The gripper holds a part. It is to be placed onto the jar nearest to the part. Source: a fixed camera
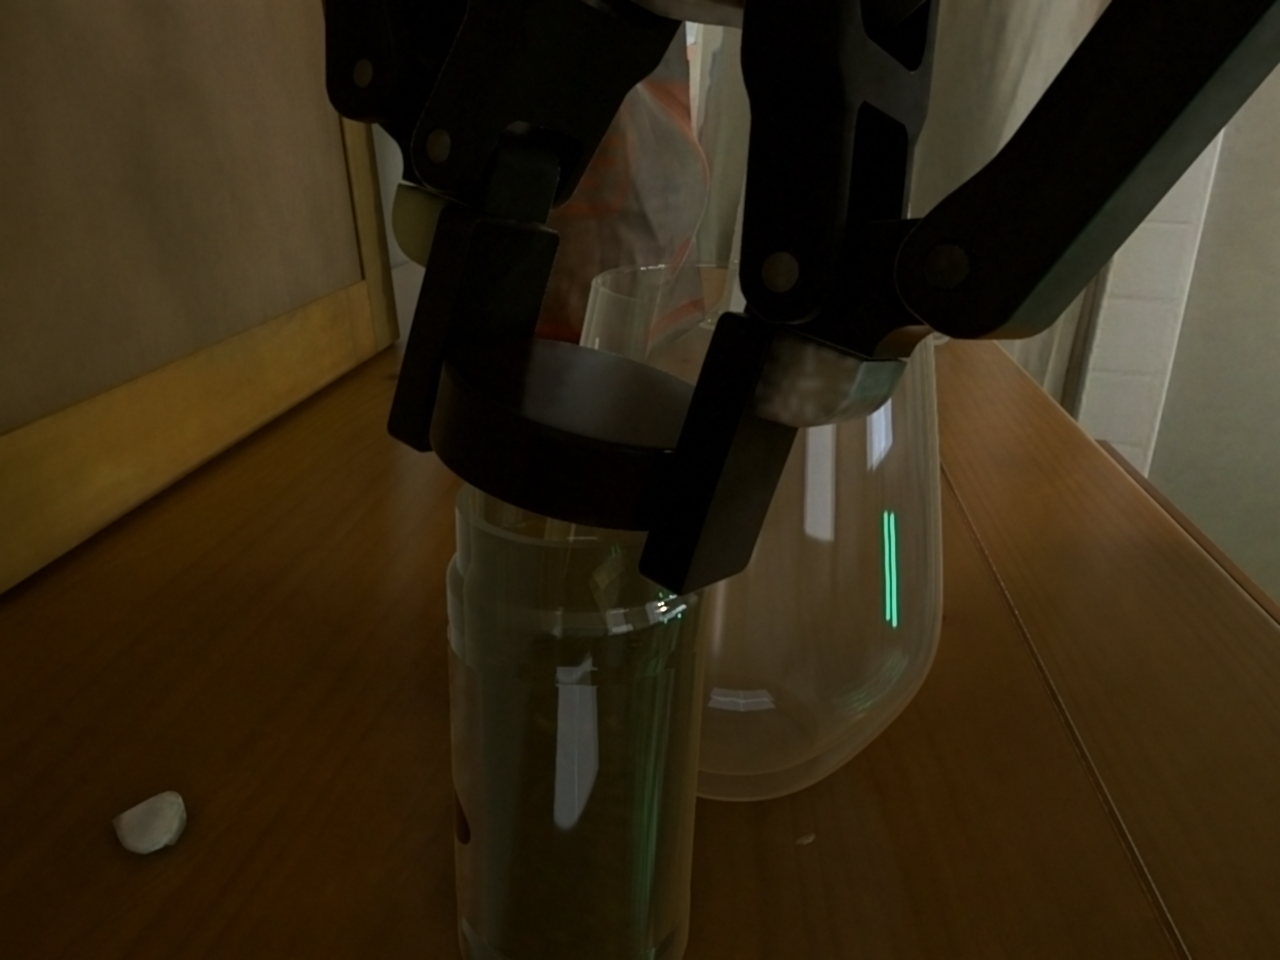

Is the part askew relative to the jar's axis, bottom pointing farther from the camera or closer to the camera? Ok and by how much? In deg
2.7° farther
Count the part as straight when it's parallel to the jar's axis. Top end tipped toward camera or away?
toward
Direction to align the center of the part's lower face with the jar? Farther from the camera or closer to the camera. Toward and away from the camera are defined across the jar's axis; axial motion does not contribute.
Farther
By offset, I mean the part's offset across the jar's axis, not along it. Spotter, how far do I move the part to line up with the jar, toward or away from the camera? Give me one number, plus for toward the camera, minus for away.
-2.2 mm
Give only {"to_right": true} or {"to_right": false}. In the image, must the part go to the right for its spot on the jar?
{"to_right": true}
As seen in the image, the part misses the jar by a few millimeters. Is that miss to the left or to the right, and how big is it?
To the left, 0.9 mm
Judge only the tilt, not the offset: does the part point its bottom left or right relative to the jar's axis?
Left
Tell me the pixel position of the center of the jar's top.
(581, 497)
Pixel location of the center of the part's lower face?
(576, 462)
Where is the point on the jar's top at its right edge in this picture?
(705, 499)
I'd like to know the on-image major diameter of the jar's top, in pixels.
250
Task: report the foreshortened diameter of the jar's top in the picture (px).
91
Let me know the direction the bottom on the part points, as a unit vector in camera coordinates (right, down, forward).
[-0.25, 0.90, 0.37]
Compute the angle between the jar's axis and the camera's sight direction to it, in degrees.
68.8
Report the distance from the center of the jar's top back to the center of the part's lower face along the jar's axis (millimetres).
6.6
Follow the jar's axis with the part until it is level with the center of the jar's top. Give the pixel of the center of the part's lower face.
(575, 502)
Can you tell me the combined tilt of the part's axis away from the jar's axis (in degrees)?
12.5
